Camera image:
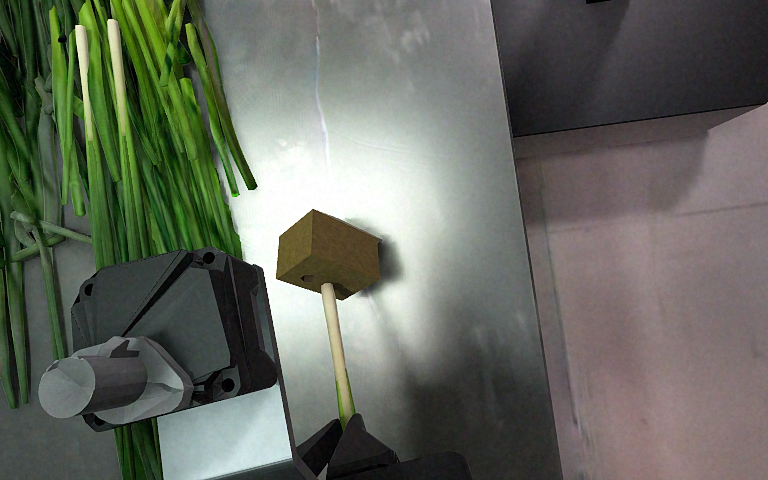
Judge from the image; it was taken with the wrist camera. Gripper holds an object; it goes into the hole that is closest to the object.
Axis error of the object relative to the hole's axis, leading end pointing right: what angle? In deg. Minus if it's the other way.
-9.1

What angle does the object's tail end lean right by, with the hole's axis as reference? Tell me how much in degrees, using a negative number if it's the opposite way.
9.1

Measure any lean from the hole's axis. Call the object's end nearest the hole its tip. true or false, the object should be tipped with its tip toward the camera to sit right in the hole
false

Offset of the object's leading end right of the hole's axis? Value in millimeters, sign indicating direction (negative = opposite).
9

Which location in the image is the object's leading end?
[326, 283]

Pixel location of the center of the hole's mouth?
[309, 278]

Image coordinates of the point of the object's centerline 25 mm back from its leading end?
[333, 328]

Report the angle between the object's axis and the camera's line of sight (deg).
65.3

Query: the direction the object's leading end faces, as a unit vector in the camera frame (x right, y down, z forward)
[-0.21, -0.85, 0.48]

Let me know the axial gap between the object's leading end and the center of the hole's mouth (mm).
3

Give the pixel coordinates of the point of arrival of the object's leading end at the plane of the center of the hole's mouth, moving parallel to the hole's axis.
[326, 278]

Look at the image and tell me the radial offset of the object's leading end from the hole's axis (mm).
9
